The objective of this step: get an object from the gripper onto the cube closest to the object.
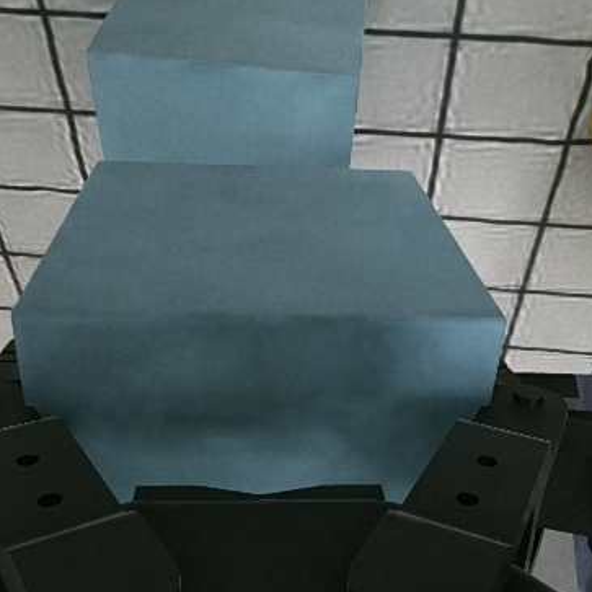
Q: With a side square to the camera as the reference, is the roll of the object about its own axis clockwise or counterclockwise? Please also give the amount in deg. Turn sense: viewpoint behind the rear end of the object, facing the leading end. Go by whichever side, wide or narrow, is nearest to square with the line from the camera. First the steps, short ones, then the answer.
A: Across its leading end, its midline runs from [108, 303] to [394, 307]
Square to the camera, that would run from [109, 309] to [395, 301]
So it's rolled about 3° clockwise
So: clockwise, 3°
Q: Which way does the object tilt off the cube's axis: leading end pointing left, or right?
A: left
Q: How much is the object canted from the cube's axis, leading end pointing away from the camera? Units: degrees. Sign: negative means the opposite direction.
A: 19
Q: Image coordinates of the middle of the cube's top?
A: [224, 180]
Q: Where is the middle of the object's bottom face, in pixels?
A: [254, 305]
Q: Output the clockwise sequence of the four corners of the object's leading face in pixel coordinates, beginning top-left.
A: [96, 158], [412, 169], [379, 422], [119, 422]
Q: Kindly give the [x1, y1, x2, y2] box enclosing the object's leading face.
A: [96, 158, 412, 422]
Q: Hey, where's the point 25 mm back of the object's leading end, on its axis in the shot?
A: [255, 360]
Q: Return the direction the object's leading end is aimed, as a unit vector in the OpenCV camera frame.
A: [-0.08, -0.50, 0.86]
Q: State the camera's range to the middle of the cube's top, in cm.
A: 21.8 cm
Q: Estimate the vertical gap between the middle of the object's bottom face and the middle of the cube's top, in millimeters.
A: 48.7 mm
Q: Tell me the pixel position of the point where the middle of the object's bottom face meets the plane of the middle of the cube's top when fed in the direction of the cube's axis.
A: [278, 185]
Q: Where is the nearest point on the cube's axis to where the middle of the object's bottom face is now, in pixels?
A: [190, 299]
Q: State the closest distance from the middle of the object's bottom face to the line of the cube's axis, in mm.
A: 15.6 mm
